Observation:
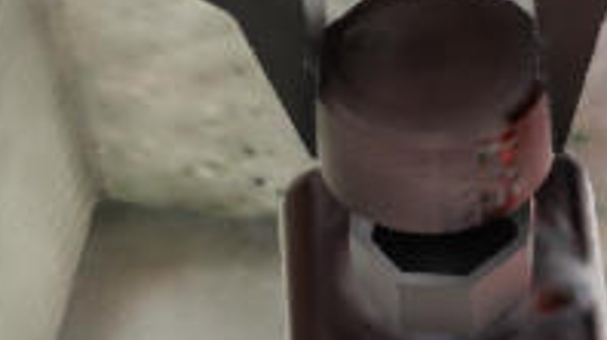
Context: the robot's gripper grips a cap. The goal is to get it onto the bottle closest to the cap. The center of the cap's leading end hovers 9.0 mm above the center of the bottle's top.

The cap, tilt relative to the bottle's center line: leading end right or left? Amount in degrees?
0 degrees

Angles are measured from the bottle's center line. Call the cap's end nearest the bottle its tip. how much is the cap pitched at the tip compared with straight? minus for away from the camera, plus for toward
+14°

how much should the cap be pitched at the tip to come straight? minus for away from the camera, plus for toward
-14°

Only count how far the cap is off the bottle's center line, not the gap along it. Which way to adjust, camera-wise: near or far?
Near.

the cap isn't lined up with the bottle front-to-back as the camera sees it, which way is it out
back, away from the camera

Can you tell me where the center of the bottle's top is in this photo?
(441, 206)

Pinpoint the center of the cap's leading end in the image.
(436, 150)

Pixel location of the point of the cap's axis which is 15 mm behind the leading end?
(429, 55)

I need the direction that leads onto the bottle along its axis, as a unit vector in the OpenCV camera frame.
[0.04, 0.55, 0.83]

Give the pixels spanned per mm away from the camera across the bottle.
7.4

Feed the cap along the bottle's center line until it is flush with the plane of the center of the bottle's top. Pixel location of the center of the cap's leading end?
(439, 190)
